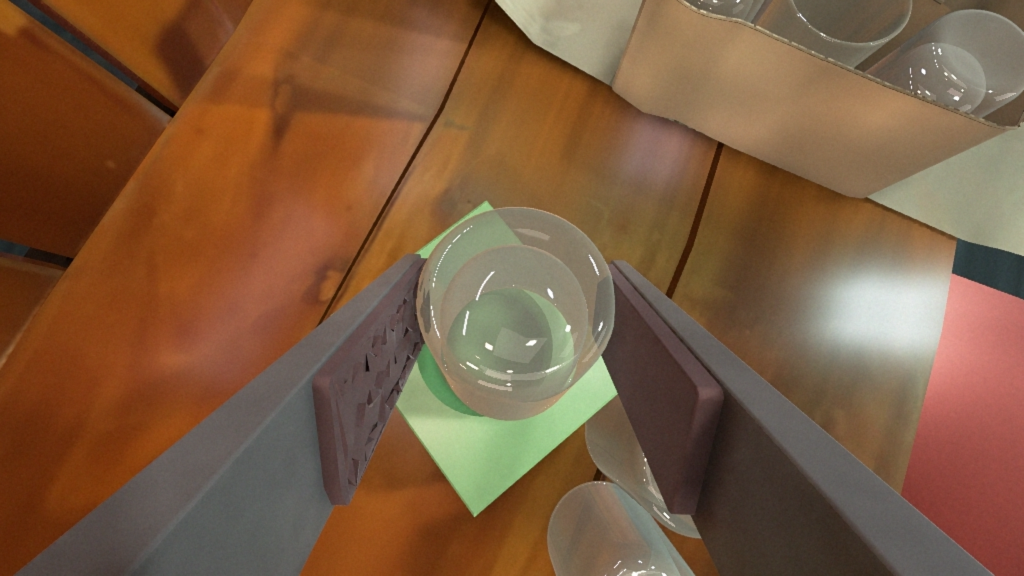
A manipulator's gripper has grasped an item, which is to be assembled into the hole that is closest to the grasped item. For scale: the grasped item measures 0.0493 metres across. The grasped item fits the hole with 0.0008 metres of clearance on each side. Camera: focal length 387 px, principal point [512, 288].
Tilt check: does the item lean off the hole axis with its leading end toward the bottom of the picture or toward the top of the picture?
down
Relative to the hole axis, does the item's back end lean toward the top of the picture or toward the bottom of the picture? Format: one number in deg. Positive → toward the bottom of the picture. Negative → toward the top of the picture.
-9
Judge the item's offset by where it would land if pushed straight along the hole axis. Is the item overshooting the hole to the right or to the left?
right
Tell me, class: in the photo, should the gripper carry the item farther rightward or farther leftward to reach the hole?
It should carry it farther leftward.
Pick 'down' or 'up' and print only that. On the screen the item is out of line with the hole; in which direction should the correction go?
up
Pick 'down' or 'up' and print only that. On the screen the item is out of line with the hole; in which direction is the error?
down
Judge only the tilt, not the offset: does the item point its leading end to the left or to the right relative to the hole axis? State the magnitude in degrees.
left, 1 degree
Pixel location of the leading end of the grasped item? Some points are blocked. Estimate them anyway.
[509, 348]
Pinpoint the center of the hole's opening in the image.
[484, 345]
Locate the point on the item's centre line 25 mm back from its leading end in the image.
[511, 333]
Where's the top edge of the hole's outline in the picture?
[485, 278]
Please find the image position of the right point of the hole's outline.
[552, 345]
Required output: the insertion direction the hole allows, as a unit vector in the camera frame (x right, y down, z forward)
[0.00, 0.19, 0.98]
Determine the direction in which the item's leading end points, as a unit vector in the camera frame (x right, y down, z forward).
[-0.03, 0.33, 0.94]
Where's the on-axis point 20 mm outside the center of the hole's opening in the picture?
[480, 342]
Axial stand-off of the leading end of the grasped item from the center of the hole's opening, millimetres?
Hard to tell when looking along the axis: roughly 0 to 9 mm. A side view would settle it.
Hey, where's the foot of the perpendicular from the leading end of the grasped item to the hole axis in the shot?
[483, 344]
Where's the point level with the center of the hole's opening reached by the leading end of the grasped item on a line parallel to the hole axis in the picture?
[509, 349]
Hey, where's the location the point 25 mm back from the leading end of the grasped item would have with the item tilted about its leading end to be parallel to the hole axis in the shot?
[509, 346]
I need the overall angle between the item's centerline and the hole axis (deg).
9 degrees
